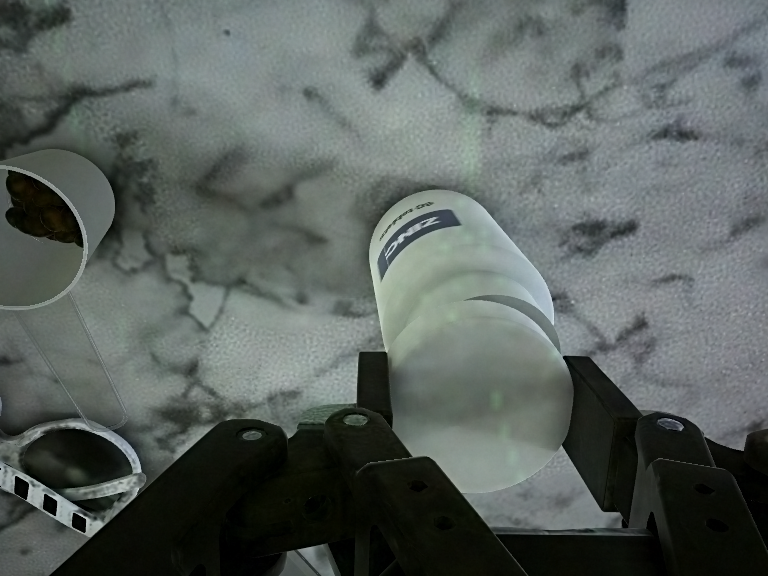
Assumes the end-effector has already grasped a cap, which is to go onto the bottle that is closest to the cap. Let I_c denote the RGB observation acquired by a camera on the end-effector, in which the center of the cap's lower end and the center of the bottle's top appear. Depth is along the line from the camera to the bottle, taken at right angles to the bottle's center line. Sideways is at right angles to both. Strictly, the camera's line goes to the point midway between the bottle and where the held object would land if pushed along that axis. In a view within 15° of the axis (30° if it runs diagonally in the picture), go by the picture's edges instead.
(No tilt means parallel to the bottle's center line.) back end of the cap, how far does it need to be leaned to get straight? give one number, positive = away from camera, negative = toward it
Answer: +6°

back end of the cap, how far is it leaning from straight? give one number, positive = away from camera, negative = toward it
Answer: -6°

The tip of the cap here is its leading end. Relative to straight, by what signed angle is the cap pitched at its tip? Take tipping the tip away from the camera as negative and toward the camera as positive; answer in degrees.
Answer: -6°

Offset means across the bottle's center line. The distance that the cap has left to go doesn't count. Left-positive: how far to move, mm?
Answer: -6.4 mm
